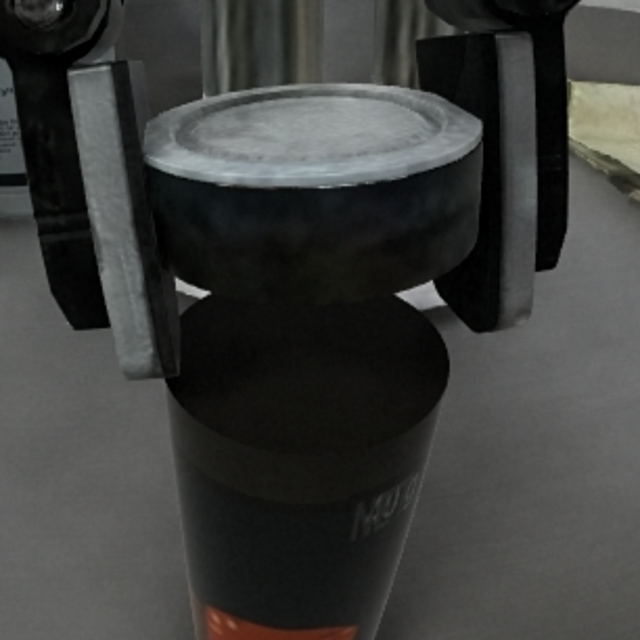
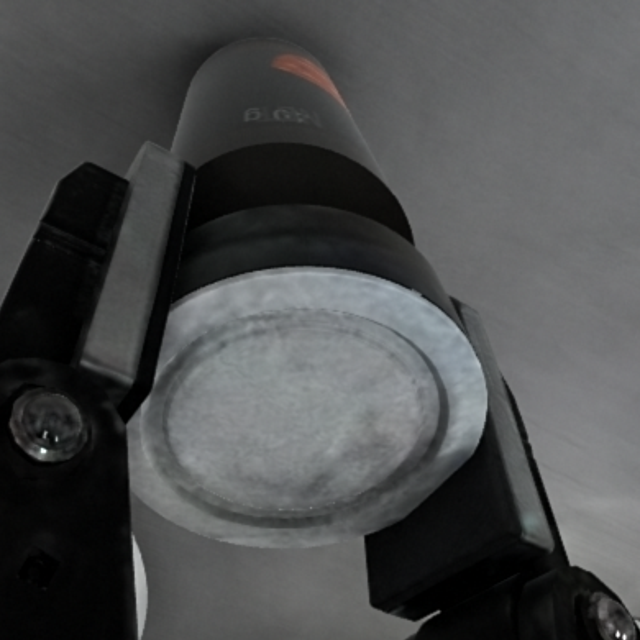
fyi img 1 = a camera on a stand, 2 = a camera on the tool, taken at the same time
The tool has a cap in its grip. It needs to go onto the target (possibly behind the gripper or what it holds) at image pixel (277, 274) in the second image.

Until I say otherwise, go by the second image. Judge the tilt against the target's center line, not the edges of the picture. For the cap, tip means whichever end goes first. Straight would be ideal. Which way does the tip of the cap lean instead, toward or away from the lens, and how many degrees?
Toward the lens, 5°

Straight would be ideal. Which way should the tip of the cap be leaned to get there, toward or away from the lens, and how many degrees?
Away from the lens, 5°
